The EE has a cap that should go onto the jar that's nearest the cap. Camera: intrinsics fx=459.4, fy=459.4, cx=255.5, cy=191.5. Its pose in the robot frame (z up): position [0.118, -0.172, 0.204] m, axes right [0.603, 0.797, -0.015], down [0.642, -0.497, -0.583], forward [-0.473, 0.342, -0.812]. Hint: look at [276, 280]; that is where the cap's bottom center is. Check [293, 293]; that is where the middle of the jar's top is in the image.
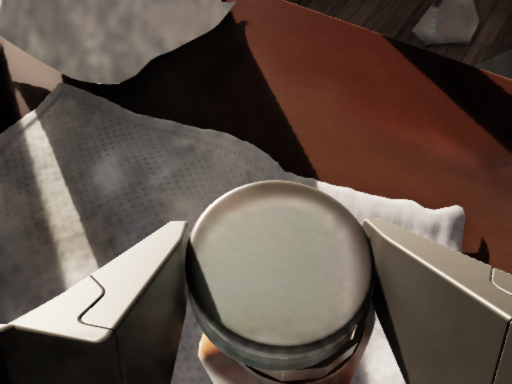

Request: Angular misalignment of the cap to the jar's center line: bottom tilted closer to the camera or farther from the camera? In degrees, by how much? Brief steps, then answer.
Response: If it were straight, the cap would be seen about 25° from end-on
It's seen about 25° from end-on
Its top leans 25 - 25 = 0°
Answer: 0°

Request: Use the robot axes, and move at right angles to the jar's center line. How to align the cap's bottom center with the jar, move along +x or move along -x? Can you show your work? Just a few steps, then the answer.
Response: Move right ≈ 4.5 mm, along [0.69, 0.72, 0.00]
Move farther from the camera ≈ -2.1 mm, along [-0.72, 0.69, 0.00]
x: 4.5 × 0.69 + -2.1 × -0.72 = 4.6 mm
Answer: +x

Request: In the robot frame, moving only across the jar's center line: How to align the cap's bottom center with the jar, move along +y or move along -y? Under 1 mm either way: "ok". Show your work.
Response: Move right ≈ 4.5 mm, along [0.69, 0.72, 0.00]
Move farther from the camera ≈ -2.1 mm, along [-0.72, 0.69, 0.00]
y: 4.5 × 0.72 + -2.1 × 0.69 = 1.8 mm
Answer: +y

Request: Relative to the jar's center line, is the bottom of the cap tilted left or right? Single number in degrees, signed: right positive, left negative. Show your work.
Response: Bottom at [276, 280]
10 mm back along its center line: [279, 261]
If it were straight, that would be at [277, 260]
The difference has a component of 3.0 px right
At about 4.52 px/mm, that's 3.0 / 4.52 = 0.7 mm
Its top leans asin(0.7 / 10) = 4° that way, so its bottom points left
Answer: -4

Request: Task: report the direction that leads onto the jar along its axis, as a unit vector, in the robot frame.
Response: [0.00, 0.00, -1.00]

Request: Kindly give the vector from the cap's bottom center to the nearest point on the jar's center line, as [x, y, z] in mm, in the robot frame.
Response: [4.7, 1.8, 0.0]

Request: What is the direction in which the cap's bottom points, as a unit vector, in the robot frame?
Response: [-0.05, -0.04, -1.00]
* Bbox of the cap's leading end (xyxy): [187, 206, 363, 371]
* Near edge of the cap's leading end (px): [266, 371]
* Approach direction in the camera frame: [0.02, 0.58, 0.81]
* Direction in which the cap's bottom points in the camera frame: [-0.05, 0.57, 0.82]
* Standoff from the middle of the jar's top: 2.0 mm
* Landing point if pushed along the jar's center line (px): [275, 283]
